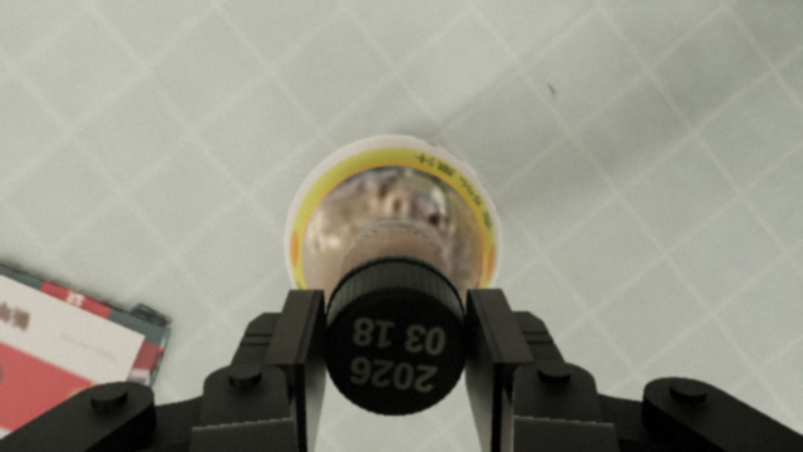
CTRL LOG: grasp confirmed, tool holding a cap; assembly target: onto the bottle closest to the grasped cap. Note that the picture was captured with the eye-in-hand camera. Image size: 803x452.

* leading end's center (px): (395, 319)
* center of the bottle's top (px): (393, 283)
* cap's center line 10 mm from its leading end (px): (395, 340)
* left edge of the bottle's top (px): (338, 283)
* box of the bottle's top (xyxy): [339, 229, 447, 335]

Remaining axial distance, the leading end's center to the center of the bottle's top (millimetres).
Can't tell exactly when looking along the axis: probably 0 to 19 mm. A side view would help.
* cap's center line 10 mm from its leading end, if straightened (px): (395, 331)
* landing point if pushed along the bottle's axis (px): (394, 309)

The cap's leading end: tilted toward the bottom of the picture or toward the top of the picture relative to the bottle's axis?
up

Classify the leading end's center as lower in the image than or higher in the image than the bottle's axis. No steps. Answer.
lower

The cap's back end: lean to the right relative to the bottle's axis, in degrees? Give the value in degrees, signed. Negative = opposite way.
0
